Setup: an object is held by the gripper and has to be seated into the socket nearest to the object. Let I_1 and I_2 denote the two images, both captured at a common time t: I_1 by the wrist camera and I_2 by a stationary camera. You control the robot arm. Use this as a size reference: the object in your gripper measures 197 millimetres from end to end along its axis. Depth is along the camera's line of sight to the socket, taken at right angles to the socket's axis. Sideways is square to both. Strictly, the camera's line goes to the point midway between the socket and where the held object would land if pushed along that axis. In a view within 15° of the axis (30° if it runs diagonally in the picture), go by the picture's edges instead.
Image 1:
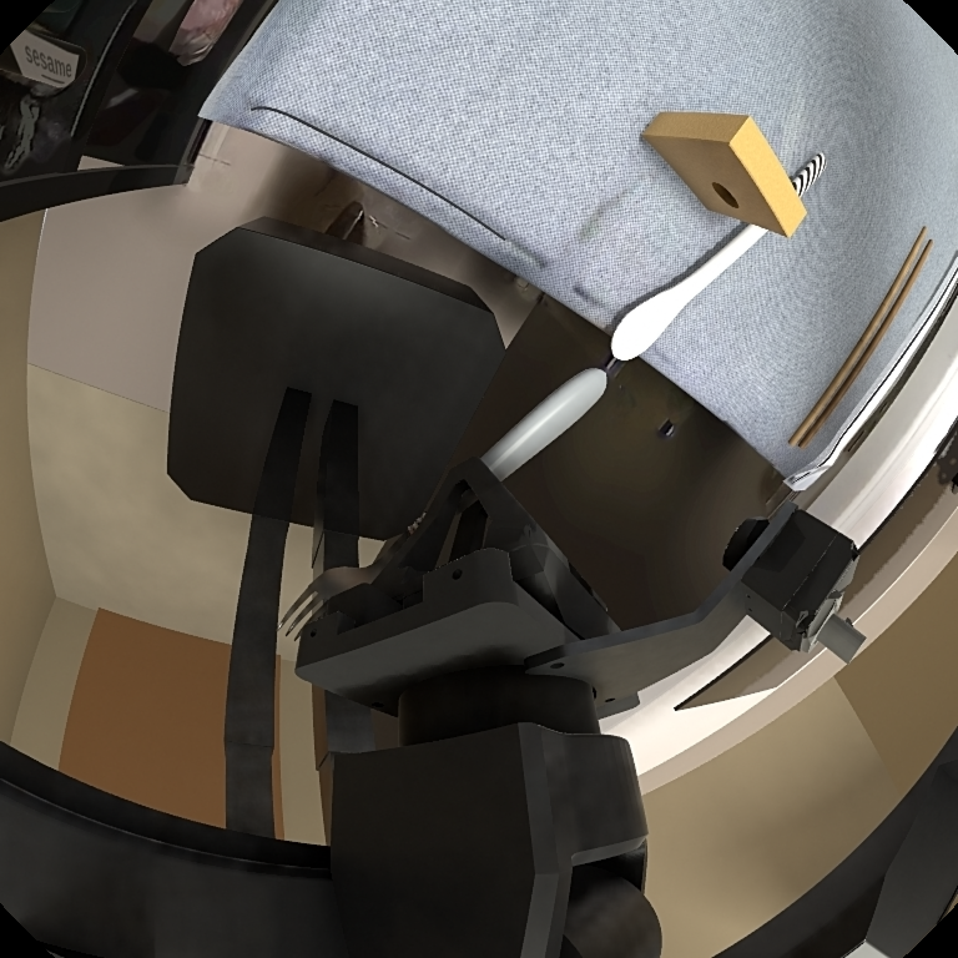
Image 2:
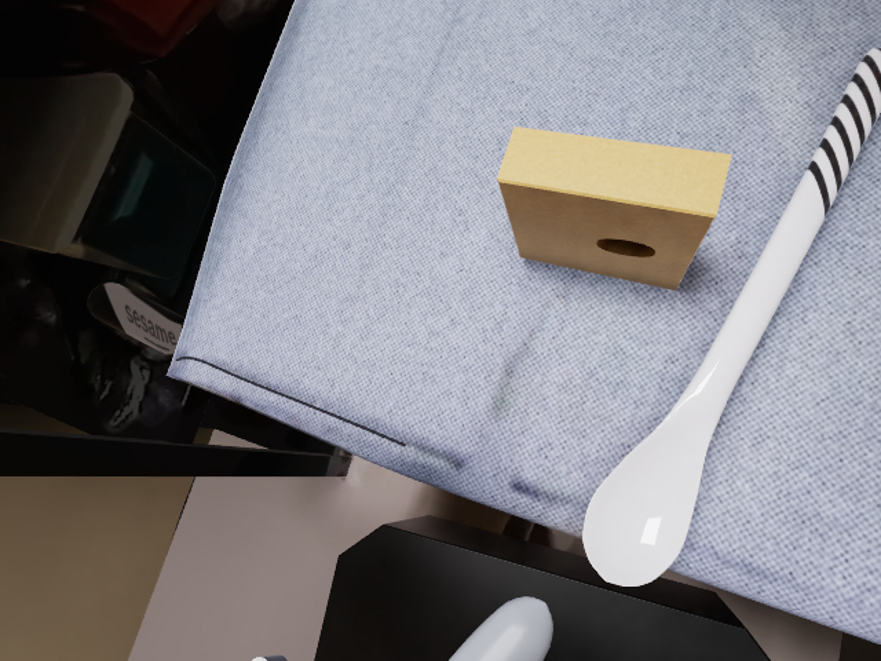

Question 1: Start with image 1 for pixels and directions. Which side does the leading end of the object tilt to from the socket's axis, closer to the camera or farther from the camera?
Farther
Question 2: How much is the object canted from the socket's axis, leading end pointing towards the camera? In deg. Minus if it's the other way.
-23
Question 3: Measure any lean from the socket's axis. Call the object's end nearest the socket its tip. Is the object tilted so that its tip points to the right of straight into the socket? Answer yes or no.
yes
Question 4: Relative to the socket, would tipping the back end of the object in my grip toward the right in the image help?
Yes
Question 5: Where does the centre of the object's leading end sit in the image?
(605, 372)
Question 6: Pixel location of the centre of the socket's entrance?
(725, 195)
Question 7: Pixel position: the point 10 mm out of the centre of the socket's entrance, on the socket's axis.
(714, 210)
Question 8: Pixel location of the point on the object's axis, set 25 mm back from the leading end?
(563, 408)
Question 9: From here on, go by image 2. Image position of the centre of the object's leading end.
(545, 603)
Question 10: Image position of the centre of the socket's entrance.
(625, 248)
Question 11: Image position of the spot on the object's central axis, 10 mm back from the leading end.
(519, 634)
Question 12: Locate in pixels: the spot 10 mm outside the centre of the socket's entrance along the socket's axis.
(616, 279)
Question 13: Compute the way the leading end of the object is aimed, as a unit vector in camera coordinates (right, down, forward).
[0.69, -0.70, 0.17]
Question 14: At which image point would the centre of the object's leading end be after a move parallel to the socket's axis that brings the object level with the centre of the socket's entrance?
(642, 249)
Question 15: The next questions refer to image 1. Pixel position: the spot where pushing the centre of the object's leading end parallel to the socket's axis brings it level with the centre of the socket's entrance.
(733, 203)
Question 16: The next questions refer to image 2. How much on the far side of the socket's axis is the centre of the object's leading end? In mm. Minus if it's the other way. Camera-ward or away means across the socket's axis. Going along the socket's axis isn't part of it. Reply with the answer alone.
-2
